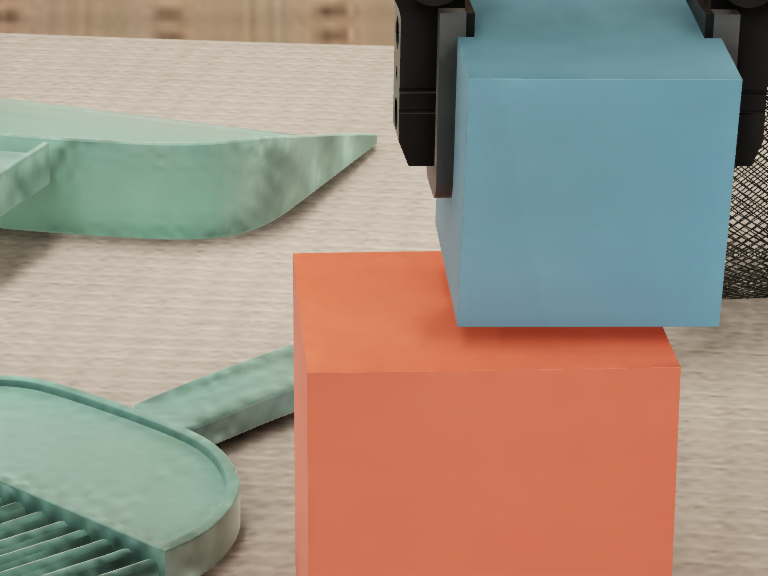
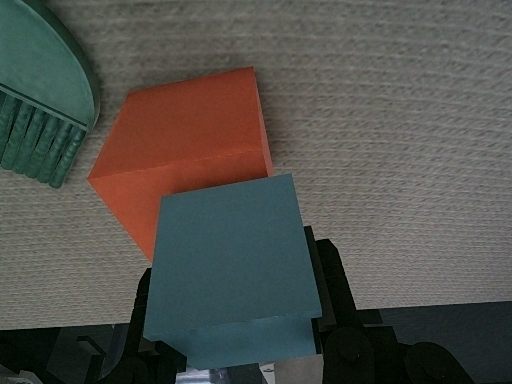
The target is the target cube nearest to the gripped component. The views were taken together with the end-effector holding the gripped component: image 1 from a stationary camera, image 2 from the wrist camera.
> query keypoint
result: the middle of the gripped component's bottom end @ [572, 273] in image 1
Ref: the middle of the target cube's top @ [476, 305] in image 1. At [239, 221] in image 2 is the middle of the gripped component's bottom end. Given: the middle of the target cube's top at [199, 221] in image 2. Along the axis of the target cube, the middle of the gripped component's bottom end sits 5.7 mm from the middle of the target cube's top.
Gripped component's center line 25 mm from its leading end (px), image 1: [579, 154]
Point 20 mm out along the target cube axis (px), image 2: [195, 258]
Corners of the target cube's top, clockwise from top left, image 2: [85, 179], [263, 147], [284, 252], [156, 271]
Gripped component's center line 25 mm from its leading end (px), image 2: [242, 275]
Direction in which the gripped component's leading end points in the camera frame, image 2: [-0.09, -0.76, 0.64]
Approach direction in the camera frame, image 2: [-0.05, -0.71, 0.71]
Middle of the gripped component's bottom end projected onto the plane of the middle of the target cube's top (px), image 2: [239, 211]
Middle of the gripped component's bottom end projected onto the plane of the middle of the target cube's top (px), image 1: [571, 300]
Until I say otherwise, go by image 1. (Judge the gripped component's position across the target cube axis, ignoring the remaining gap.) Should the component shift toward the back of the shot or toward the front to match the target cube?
Toward the front
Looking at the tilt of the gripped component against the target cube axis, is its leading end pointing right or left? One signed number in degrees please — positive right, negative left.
-1.7
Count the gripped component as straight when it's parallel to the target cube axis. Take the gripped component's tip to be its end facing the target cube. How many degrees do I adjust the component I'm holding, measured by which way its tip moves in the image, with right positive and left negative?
1.7°
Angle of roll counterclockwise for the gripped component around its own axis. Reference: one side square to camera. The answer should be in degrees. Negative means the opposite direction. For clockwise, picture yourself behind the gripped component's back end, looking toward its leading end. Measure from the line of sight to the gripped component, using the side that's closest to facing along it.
8.7
